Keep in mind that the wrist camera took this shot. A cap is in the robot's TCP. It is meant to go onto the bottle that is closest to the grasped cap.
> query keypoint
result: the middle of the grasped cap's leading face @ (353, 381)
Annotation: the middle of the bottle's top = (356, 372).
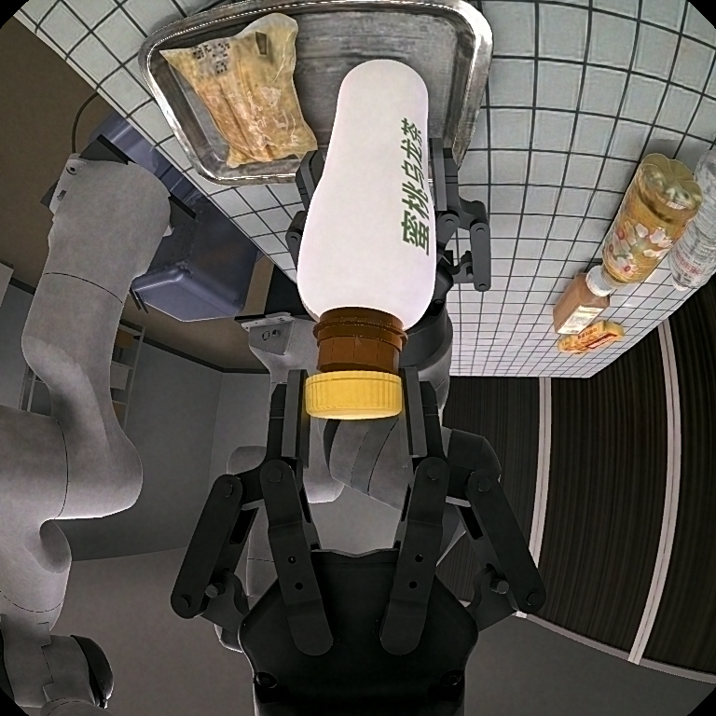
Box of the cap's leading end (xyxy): [305, 370, 401, 390]
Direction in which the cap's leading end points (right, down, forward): [-0.02, -0.96, 0.27]
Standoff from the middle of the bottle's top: 4.0 mm
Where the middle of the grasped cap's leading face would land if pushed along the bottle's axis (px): (354, 372)

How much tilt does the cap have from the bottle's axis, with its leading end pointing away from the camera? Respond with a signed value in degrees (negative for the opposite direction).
1

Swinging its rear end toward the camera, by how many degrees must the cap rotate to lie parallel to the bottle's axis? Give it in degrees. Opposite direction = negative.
-1

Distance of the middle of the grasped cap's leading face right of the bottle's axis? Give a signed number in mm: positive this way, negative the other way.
-0.8

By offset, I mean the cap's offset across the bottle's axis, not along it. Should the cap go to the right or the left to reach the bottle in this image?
The right

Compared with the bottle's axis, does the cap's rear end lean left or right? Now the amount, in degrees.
6 degrees right

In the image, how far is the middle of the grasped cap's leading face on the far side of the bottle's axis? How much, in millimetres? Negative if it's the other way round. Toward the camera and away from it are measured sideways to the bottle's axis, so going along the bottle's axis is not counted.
-0.1
